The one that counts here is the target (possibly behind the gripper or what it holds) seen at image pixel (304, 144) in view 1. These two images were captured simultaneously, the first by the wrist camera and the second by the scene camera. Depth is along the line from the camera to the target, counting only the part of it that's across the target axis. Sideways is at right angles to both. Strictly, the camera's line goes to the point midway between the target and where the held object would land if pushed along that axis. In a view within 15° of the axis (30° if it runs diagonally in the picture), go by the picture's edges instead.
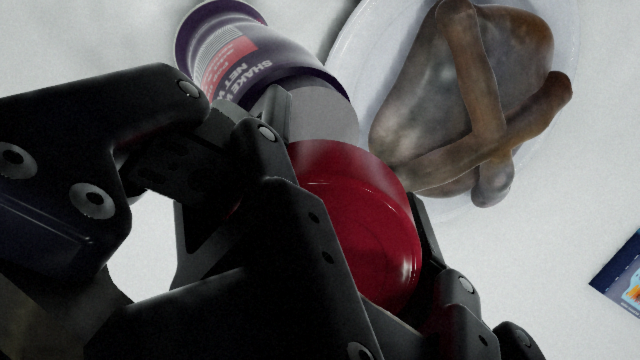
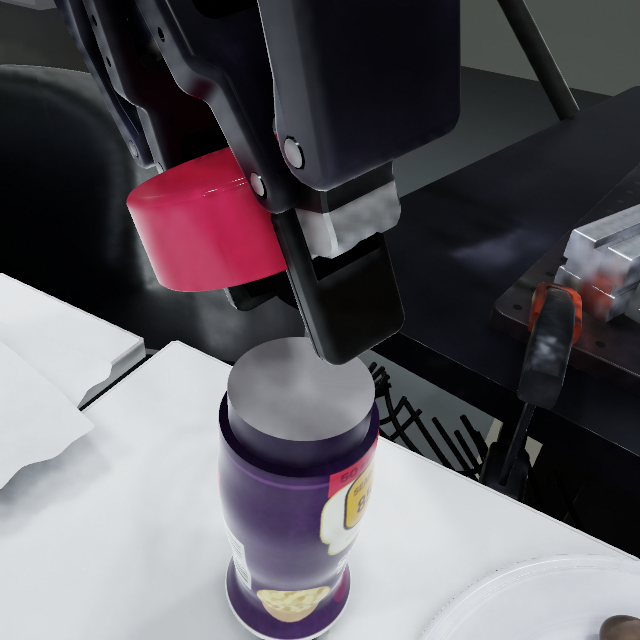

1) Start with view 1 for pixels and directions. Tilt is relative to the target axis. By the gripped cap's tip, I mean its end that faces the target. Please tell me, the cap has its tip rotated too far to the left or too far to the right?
Too far to the right.
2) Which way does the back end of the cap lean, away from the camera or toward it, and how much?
Toward the camera, 16 degrees.
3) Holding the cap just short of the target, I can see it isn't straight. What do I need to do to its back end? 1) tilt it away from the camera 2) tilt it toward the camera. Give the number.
1
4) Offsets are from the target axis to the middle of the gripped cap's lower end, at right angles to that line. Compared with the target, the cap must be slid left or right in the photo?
Right
